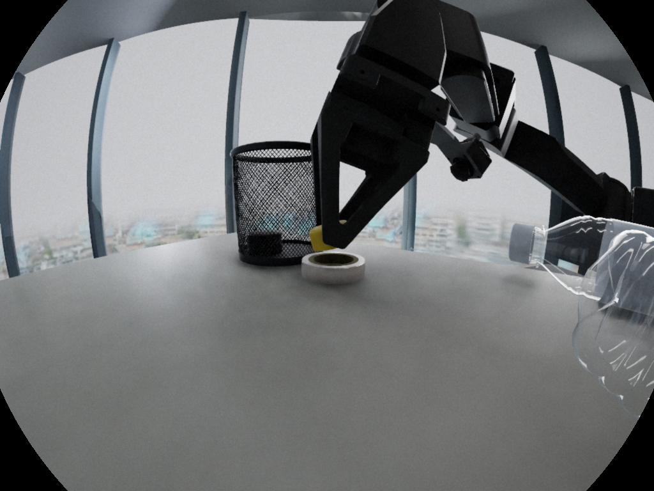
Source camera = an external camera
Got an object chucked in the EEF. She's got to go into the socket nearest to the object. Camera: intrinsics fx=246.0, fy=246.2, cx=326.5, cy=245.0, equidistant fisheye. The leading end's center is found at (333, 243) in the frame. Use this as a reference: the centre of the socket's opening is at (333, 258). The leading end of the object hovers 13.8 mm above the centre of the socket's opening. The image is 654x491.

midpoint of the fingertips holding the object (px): (329, 241)
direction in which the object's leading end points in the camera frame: [0.25, 0.94, 0.23]
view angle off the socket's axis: 75 deg
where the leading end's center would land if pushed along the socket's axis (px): (333, 263)
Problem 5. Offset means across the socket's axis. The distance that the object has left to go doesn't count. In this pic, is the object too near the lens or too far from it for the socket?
Too near
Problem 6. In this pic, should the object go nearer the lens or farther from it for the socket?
Farther
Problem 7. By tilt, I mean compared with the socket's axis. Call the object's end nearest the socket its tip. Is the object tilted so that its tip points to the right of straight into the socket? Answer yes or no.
yes
